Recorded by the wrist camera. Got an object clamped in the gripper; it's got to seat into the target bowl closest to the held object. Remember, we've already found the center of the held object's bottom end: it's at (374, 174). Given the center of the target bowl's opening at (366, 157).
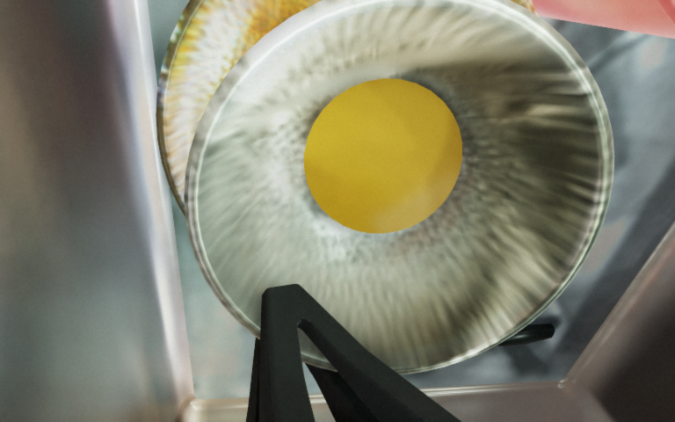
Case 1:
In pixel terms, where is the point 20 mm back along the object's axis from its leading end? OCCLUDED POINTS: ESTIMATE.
(381, 192)
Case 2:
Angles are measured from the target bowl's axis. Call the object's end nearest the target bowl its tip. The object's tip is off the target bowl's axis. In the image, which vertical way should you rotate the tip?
Up
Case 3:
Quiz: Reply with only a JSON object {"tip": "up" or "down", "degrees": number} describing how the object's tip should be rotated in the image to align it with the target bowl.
{"tip": "up", "degrees": 4.2}
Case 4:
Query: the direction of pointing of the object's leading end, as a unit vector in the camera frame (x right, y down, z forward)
[-0.03, -0.42, 0.91]
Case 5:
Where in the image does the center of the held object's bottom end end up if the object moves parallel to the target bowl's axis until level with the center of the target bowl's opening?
(366, 162)
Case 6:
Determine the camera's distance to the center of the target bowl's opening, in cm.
14.8 cm
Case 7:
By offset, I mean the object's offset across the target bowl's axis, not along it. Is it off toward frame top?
No
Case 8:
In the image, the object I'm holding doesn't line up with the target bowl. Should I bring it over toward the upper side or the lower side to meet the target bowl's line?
upper
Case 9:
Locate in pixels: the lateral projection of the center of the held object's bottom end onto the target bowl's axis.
(374, 169)
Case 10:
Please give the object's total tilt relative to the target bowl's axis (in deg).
7.5
